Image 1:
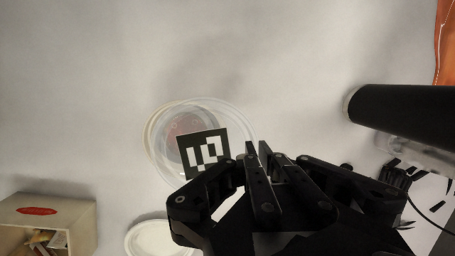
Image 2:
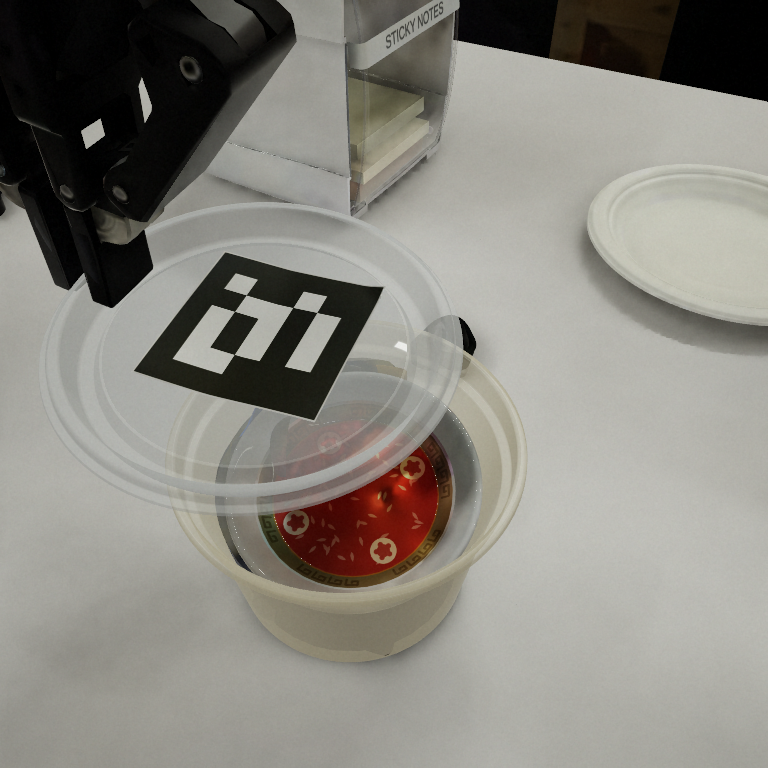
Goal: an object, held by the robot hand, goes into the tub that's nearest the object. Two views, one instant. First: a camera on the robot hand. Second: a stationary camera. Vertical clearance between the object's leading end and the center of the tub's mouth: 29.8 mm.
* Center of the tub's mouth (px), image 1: (186, 143)
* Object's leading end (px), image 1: (206, 149)
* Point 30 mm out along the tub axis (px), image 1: (182, 153)
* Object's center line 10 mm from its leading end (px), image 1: (205, 153)
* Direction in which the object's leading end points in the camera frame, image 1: [-0.03, -0.27, 0.96]
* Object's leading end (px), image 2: (258, 348)
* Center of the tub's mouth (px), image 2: (347, 436)
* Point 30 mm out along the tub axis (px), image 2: (344, 370)
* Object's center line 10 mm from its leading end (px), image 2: (255, 325)
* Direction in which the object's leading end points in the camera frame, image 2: [-0.04, 0.64, 0.77]
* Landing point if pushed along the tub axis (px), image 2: (269, 414)
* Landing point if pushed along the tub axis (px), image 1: (207, 139)
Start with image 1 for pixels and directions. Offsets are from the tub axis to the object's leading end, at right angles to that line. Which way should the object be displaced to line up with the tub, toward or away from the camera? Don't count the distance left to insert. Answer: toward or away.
away
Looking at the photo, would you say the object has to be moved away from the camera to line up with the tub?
Yes
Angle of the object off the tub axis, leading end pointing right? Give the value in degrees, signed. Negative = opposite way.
4
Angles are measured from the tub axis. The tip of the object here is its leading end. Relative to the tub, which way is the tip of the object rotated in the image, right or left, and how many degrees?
Right, 4 degrees
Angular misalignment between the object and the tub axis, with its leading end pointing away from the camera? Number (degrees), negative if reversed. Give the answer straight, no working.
1
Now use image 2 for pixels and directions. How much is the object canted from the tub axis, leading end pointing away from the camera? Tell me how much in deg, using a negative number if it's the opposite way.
4
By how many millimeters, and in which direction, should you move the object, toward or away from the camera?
13.0 mm toward the camera
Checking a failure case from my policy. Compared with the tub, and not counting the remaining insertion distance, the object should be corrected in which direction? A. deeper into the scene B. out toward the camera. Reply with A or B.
B
